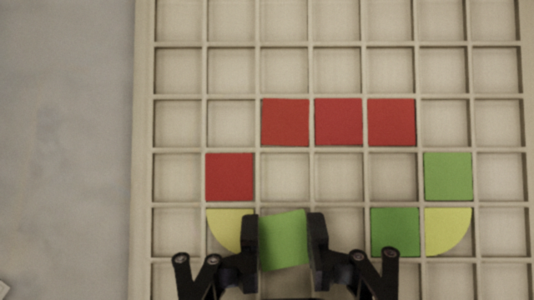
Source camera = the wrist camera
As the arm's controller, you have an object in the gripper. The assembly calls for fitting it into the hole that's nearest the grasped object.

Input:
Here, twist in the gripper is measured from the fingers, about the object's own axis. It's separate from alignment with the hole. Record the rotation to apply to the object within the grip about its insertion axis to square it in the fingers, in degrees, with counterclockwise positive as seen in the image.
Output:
-10°
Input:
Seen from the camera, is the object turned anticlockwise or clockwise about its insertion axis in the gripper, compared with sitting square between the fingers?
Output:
Anticlockwise
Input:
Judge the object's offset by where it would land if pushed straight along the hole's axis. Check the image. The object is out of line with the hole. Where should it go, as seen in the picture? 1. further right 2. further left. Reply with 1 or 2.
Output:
1
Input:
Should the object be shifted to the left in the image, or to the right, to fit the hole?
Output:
It should be shifted to the right.
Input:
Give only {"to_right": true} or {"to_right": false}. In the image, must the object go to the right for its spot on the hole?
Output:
{"to_right": true}
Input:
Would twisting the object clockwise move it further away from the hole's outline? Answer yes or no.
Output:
No
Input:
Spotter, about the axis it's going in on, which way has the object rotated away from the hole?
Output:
Counterclockwise
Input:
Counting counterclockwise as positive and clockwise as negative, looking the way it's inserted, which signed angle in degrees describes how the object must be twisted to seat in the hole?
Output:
-11°
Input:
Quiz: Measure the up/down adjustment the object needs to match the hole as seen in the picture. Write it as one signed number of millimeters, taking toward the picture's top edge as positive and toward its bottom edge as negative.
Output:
+0.9 mm
